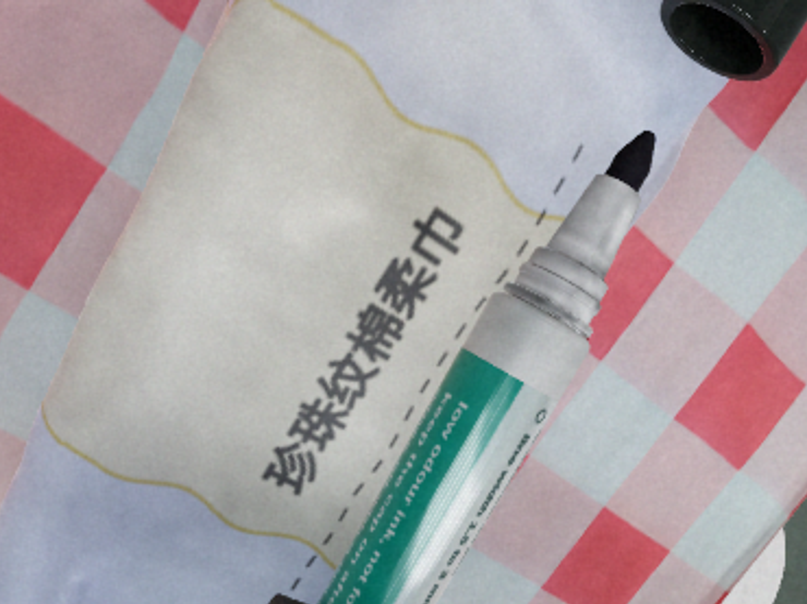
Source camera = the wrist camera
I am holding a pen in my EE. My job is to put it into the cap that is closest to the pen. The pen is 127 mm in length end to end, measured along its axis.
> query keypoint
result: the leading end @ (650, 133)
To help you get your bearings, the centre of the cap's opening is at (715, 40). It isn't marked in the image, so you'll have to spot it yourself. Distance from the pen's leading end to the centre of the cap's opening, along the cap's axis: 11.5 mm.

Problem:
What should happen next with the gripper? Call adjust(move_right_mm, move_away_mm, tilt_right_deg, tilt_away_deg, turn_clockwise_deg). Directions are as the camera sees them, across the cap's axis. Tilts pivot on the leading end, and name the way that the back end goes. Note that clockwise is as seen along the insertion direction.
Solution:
adjust(0.5, -3.2, -3, 0, 0)
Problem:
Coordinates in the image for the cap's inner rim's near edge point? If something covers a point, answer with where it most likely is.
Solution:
(730, 17)
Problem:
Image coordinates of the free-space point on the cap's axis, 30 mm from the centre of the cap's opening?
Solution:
(573, 258)
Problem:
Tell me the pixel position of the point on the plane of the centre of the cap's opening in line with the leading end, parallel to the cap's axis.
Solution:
(705, 48)
